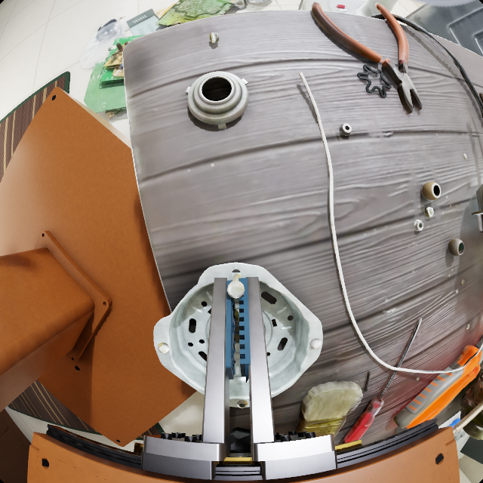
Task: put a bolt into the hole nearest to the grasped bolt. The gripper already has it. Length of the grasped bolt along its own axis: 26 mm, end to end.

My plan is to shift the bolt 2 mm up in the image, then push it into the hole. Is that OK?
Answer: Yes. It's already straight, so go ahead.
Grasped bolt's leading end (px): [237, 276]
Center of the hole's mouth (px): [236, 273]
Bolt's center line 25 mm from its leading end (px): [235, 290]
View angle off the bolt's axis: 13 deg
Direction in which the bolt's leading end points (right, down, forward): [0.00, -0.08, 1.00]
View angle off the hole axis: 14 deg
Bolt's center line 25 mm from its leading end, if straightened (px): [236, 291]
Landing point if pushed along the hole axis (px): [237, 276]
